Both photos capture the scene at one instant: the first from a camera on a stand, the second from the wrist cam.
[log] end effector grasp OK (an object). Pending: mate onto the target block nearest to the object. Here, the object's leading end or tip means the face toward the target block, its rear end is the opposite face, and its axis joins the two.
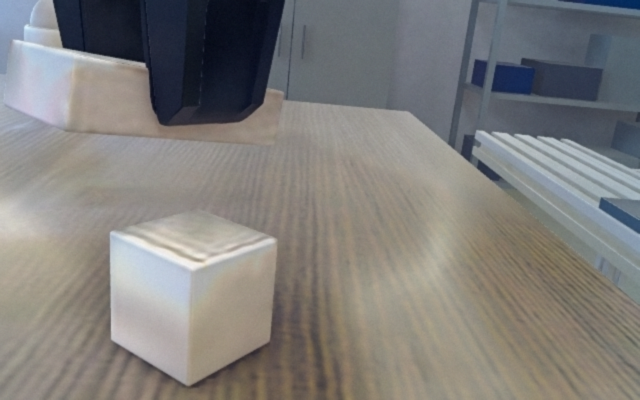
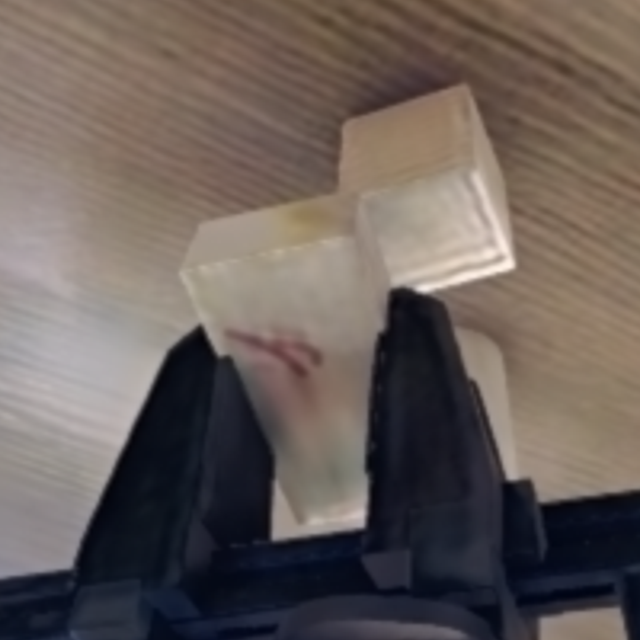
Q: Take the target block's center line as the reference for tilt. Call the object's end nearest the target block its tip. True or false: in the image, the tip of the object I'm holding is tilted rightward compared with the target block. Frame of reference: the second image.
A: True

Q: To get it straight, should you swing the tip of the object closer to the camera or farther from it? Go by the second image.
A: closer

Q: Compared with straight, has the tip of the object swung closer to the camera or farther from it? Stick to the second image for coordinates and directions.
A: farther

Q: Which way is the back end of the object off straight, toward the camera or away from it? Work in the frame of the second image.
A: Toward the camera, by 8.2°.

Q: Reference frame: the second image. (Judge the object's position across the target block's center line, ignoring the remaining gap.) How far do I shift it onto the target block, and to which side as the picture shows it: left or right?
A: 17.9 mm to the right

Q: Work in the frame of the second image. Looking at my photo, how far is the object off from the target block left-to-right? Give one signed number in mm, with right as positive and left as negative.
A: -17.9 mm

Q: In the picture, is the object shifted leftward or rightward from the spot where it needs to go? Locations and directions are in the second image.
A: It's shifted leftward.

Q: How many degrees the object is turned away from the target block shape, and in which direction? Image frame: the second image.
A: 5.0° clockwise

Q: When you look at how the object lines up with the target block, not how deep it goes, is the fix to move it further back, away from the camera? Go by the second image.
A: No

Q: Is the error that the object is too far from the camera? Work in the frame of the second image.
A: Yes

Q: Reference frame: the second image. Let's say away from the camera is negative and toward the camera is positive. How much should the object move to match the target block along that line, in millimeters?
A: +5.7 mm
